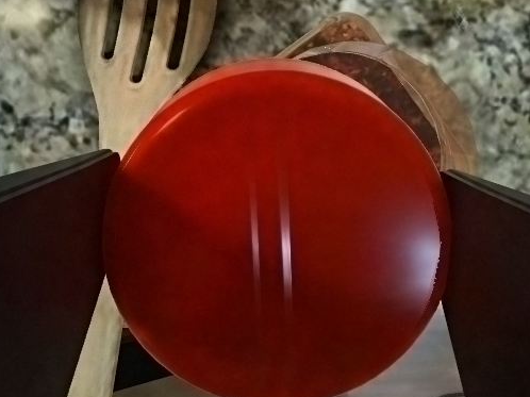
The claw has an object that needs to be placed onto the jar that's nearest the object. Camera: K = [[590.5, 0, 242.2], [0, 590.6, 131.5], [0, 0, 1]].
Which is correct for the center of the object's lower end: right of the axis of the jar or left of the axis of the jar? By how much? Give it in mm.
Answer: Left, 16.3 mm
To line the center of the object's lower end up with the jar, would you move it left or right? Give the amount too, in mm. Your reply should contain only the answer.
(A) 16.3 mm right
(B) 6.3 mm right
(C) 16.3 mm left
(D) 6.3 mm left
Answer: A
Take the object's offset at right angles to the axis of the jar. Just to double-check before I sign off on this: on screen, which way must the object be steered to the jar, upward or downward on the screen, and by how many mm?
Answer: Upward, 6.9 mm
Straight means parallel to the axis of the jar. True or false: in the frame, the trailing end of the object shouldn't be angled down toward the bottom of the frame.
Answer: True
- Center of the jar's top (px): (352, 168)
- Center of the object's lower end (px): (272, 207)
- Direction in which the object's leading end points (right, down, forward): [0.02, -0.18, 0.98]
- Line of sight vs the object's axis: 18°
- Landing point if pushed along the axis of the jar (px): (271, 201)
